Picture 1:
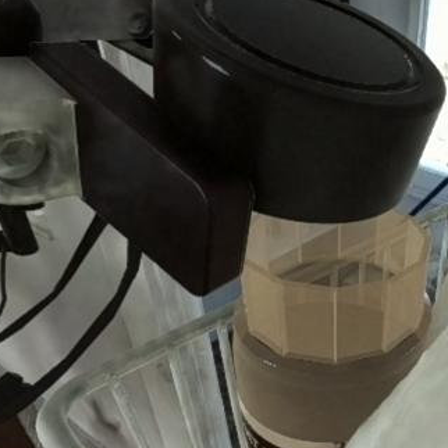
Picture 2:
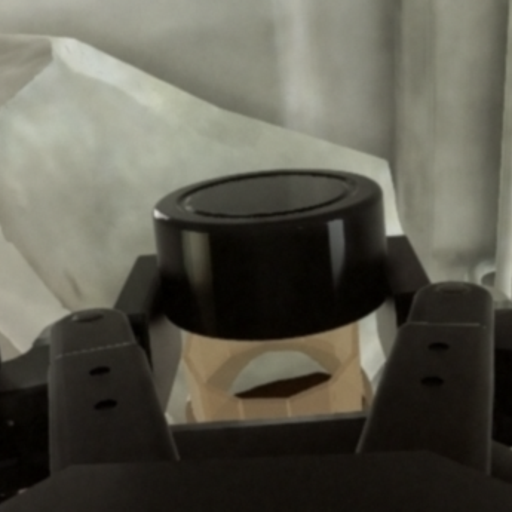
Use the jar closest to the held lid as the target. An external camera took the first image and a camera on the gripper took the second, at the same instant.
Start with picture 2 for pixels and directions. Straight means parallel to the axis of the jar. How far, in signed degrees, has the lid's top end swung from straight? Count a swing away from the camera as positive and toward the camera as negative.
+17°

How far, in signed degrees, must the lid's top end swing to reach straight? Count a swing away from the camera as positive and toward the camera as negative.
-17°

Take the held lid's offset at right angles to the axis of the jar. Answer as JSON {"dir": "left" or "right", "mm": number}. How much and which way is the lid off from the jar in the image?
{"dir": "right", "mm": 1.9}

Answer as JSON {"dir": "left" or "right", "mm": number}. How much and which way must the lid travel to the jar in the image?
{"dir": "left", "mm": 1.9}

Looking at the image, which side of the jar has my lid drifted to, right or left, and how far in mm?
Right, 1.9 mm

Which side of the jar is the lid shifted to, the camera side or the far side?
The camera side, 7.6 mm.

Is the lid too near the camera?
Yes
